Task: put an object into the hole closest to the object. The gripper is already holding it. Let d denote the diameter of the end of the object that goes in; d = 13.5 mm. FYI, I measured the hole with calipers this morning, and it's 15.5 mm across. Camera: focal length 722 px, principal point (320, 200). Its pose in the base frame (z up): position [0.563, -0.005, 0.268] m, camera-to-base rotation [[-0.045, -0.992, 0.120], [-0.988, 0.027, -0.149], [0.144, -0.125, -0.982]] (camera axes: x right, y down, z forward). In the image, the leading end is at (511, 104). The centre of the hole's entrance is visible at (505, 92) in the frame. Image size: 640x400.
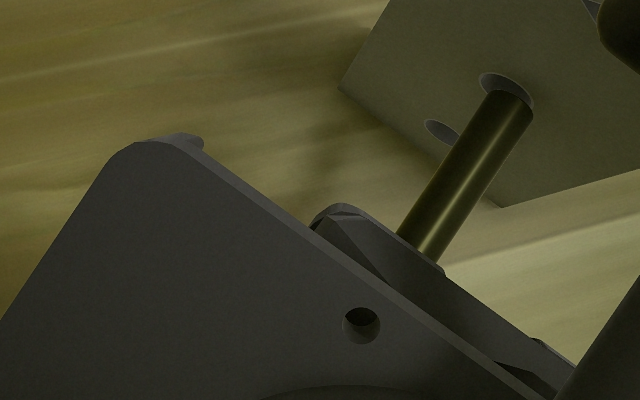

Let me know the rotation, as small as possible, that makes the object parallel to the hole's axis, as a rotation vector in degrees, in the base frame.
[-1, -1, 0]
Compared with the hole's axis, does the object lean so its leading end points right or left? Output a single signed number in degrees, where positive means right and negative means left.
-0.6
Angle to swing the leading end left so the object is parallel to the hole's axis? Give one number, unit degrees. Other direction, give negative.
-0.6
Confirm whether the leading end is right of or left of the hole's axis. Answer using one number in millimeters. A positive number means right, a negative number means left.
3
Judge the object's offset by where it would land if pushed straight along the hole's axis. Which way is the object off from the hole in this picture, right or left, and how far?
Right, 3 mm
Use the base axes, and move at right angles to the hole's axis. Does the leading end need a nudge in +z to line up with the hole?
no
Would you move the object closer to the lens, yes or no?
No
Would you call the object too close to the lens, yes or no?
Yes
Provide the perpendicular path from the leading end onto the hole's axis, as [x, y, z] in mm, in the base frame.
[0.9, 1.1, -9.1]
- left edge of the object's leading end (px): (489, 91)
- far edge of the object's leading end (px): (504, 114)
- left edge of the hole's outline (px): (481, 77)
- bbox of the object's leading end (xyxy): [488, 87, 535, 121]
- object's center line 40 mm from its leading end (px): (431, 228)
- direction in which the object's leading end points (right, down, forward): [0.56, -0.80, 0.21]
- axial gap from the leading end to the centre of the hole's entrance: 6 mm
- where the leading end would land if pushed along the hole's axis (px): (523, 86)
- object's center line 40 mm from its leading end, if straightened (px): (429, 228)
